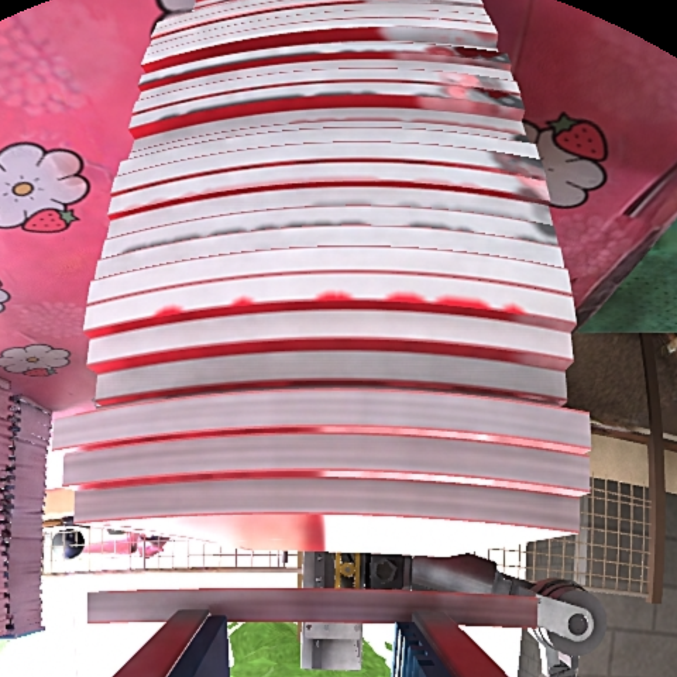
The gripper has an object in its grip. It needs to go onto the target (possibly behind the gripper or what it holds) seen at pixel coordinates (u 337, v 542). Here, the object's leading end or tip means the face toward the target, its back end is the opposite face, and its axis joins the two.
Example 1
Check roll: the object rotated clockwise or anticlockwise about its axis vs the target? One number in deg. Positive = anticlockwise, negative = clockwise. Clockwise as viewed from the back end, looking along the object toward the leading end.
-7
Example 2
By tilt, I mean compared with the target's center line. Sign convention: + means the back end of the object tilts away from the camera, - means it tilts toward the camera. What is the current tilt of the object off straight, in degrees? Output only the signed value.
-4
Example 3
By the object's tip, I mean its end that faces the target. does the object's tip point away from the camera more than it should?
yes
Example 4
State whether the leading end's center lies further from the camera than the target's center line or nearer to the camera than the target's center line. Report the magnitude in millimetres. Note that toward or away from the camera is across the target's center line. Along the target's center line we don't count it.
Hard to tell from this view: probably between 5.0 mm further and 29.0 mm further. I'd look again from closer, or from another side.
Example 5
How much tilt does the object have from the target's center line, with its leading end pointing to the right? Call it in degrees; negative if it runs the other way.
-1
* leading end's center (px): (309, 594)
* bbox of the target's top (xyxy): [70, 525, 582, 557]
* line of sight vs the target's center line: 87 deg
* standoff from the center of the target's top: 15.1 mm
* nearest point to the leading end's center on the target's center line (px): (336, 597)
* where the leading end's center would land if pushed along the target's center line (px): (310, 543)
